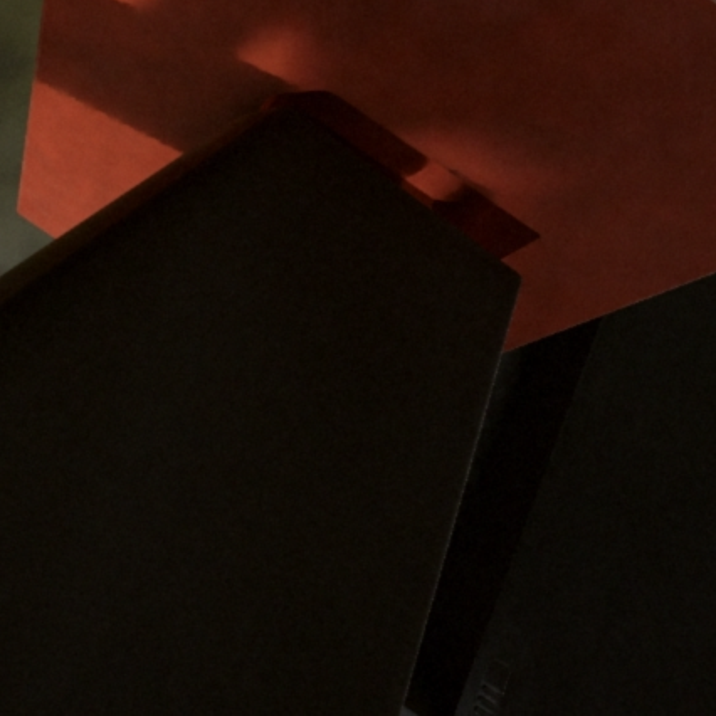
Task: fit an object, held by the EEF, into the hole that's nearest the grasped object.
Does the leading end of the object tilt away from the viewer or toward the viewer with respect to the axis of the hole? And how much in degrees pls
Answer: 10 degrees away
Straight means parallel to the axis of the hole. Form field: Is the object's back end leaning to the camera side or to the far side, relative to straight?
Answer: The back end leans 10° to the camera side.
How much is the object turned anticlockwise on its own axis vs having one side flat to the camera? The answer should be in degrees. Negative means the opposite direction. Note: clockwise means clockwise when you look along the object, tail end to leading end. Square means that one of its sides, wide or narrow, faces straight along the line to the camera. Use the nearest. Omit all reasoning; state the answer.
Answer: 5
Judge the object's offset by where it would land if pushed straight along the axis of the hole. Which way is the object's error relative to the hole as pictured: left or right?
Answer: Left
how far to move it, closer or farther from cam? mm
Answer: farther, 2.1 mm
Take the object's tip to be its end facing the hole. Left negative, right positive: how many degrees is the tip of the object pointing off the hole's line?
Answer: 11°
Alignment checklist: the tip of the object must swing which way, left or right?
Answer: left
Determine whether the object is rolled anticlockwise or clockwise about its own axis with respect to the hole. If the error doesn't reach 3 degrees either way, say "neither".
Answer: Anticlockwise
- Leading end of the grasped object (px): x=341, y=225
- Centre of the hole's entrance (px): x=371, y=191
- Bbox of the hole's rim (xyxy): [245, 90, 537, 283]
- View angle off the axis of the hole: 50 degrees
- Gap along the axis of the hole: 9.2 mm
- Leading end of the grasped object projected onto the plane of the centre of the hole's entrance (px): x=362, y=176
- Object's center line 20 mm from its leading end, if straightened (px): x=278, y=373
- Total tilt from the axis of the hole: 15 degrees
